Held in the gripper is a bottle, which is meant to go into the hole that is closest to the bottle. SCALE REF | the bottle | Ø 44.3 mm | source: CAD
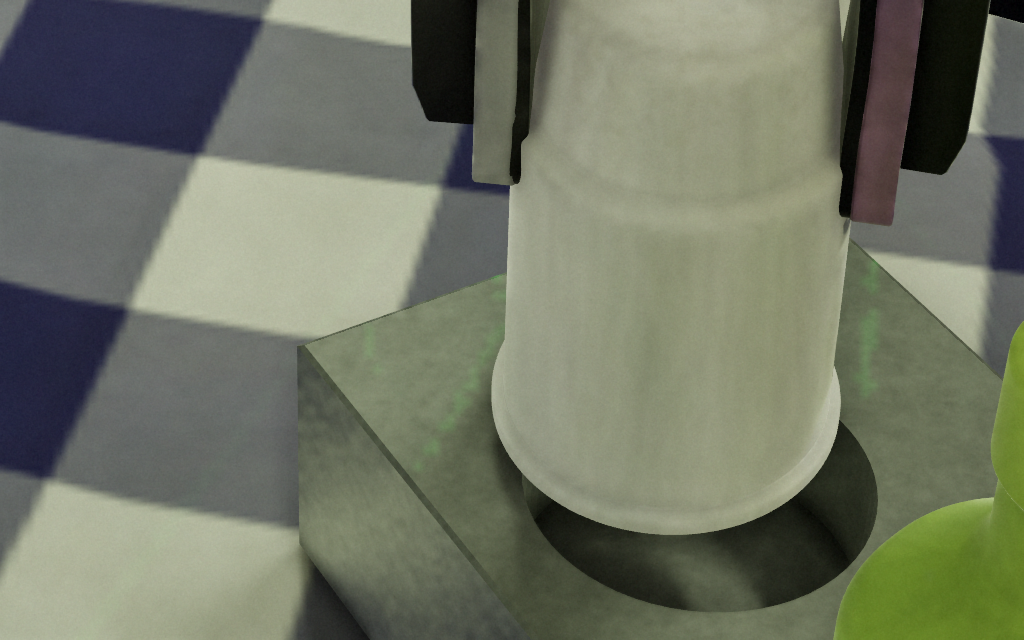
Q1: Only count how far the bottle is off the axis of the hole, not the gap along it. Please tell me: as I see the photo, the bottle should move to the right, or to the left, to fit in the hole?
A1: To the right

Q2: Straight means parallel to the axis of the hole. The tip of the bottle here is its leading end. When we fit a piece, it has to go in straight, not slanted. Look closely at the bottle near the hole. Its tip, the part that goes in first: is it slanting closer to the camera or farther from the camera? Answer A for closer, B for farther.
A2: B

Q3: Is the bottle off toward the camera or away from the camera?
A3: away from the camera

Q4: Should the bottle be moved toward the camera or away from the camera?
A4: toward the camera

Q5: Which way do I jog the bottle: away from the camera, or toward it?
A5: toward
